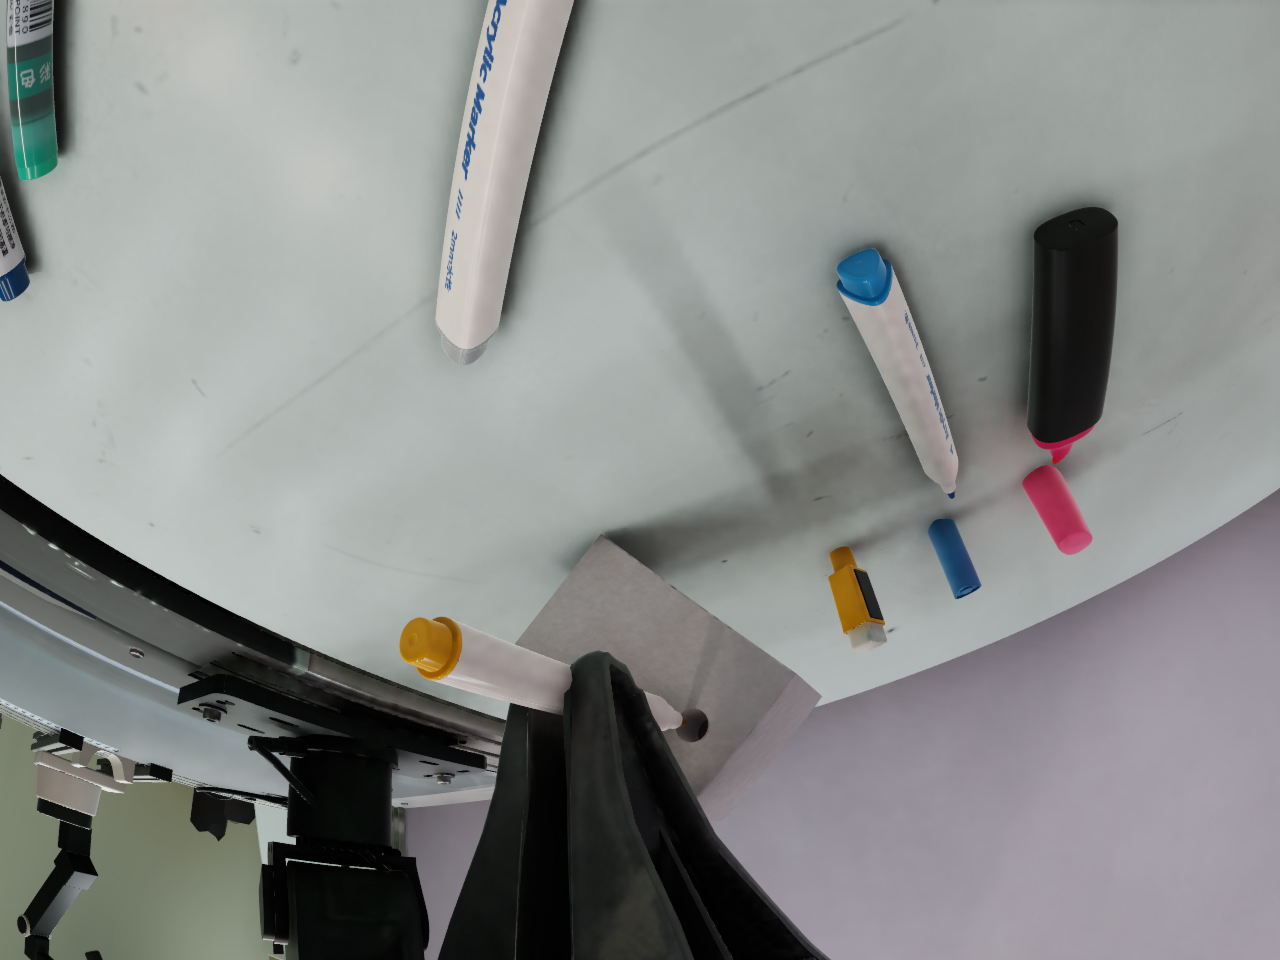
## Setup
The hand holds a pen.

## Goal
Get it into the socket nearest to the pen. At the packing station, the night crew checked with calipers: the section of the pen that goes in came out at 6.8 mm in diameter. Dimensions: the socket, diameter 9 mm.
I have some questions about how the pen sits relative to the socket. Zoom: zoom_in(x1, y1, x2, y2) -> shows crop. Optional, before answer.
zoom_in(640, 670, 740, 770)
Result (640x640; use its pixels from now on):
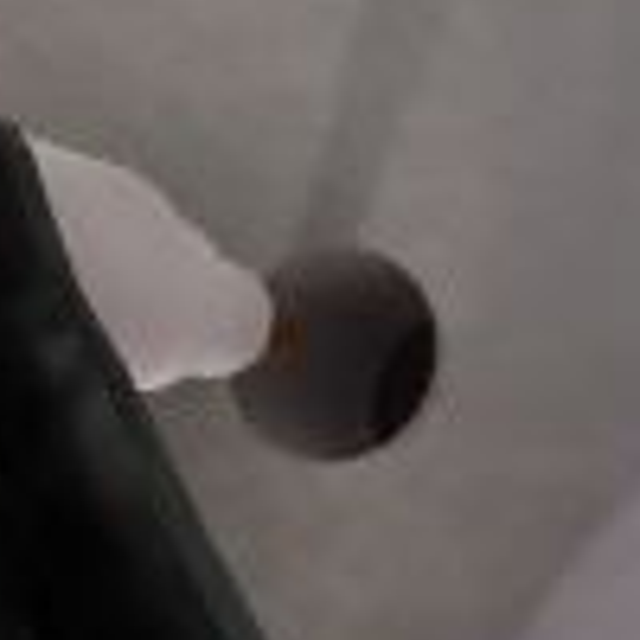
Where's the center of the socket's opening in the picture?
[331, 353]
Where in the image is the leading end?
[277, 333]
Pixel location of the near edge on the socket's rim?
[429, 388]
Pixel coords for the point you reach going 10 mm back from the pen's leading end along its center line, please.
[169, 306]
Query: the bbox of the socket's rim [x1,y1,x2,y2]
[228, 244, 436, 462]
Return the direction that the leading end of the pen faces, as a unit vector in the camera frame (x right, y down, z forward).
[0.47, 0.45, 0.76]
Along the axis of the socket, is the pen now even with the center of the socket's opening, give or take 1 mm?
Yes
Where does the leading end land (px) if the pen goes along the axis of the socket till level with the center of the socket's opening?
[283, 335]
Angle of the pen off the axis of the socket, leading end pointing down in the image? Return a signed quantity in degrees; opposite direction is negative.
-3
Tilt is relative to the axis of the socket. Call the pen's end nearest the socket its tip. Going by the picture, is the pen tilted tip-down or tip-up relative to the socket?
tip-up
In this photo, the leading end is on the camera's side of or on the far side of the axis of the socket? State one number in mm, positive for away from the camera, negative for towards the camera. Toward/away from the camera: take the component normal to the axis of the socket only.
2
